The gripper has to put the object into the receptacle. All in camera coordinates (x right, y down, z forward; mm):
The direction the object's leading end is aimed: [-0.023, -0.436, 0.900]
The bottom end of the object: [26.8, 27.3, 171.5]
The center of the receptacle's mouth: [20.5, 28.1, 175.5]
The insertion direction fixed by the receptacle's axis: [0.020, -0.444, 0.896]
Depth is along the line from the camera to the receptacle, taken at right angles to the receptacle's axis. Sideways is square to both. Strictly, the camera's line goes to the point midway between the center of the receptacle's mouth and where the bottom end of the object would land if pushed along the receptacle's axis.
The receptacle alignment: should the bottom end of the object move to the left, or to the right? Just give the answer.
Left
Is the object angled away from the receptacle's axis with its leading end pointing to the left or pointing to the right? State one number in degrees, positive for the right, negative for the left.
-3
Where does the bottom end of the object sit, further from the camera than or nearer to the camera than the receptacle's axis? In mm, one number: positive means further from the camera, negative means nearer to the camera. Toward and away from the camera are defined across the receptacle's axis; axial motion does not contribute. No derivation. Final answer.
-1
